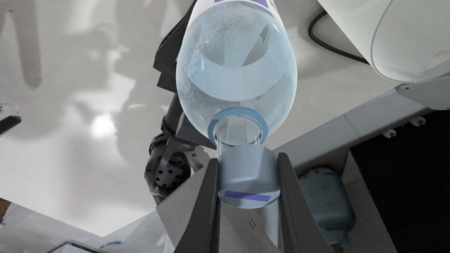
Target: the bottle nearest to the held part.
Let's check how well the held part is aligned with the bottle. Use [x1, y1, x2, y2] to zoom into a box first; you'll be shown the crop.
[190, 100, 310, 220]
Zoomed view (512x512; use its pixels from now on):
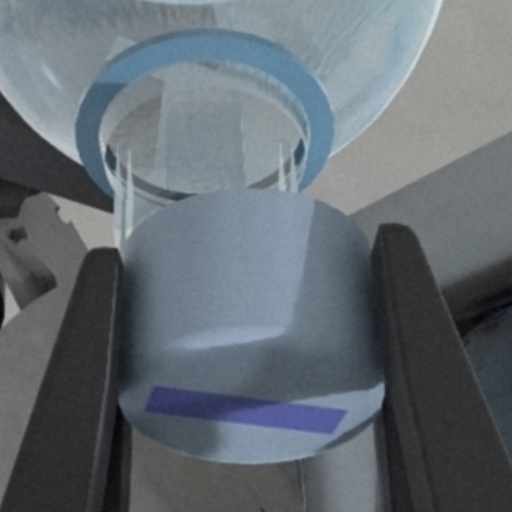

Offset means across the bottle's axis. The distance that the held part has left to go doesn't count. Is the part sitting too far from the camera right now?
Yes

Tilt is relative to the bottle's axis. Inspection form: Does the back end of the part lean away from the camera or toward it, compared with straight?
The back end leans 5° away from the camera.

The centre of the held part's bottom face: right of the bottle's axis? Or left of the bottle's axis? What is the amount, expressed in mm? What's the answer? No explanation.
4.2 mm right

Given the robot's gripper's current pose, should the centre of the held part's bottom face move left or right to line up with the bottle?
Left
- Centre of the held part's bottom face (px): (245, 267)
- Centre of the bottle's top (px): (207, 251)
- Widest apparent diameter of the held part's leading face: 253 px
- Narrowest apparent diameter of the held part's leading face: 145 px
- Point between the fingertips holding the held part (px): (246, 255)
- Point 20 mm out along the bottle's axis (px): (213, 404)
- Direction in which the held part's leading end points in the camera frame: [0.03, -0.73, 0.68]
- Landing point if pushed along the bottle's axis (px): (244, 254)
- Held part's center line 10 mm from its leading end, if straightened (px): (250, 340)
